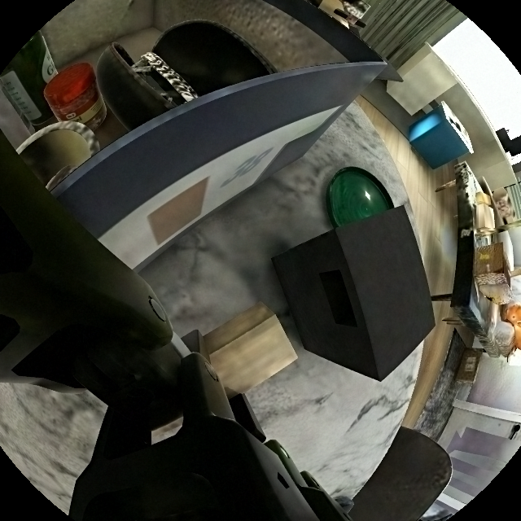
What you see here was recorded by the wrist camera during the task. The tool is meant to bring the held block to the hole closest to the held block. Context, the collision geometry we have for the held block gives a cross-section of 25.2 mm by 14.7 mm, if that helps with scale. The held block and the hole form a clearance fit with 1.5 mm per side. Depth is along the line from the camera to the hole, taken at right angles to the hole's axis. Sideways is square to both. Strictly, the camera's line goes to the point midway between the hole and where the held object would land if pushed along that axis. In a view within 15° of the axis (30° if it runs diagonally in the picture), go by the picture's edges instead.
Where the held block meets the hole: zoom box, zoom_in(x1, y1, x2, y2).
zoom_in(190, 210, 400, 420)
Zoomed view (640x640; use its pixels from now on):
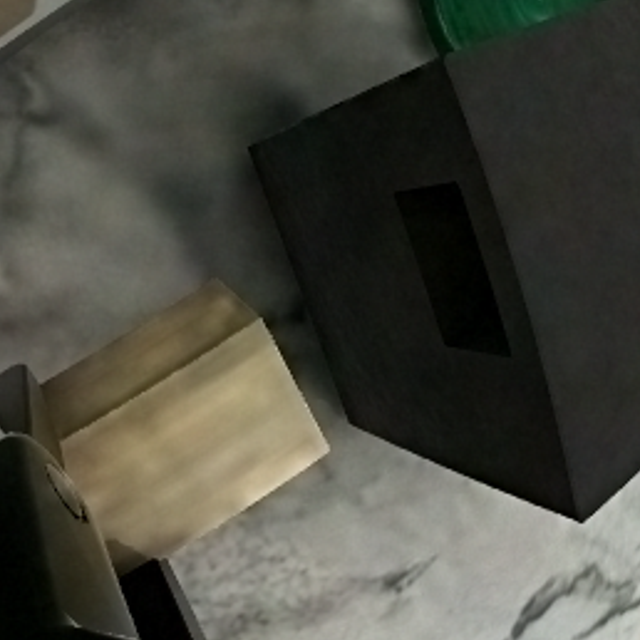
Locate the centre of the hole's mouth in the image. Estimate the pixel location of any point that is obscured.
[451, 271]
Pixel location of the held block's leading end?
[274, 365]
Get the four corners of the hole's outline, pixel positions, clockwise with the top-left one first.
[392, 192], [457, 181], [512, 357], [444, 346]
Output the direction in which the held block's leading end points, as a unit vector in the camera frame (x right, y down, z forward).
[0.84, -0.49, 0.24]
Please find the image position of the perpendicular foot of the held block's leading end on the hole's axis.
[270, 365]
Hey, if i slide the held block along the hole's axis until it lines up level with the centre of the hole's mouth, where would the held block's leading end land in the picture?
[457, 270]
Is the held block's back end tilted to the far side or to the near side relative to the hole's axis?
Far side
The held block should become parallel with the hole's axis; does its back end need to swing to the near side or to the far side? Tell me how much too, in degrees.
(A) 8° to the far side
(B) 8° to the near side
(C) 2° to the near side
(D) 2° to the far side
B
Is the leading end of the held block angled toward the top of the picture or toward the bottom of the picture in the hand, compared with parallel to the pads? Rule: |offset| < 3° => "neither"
neither
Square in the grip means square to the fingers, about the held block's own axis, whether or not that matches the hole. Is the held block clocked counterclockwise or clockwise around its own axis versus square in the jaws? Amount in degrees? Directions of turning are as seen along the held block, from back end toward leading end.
11° clockwise
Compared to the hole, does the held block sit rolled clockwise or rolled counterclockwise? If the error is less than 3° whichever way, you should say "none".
Clockwise
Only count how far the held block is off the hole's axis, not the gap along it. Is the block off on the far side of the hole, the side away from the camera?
No
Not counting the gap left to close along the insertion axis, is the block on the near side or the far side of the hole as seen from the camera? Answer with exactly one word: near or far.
near
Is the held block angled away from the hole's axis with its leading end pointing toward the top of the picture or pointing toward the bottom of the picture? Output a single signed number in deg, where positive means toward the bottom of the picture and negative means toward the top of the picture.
-8
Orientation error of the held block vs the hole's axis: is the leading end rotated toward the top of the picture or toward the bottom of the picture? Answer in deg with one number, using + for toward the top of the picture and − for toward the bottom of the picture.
+8
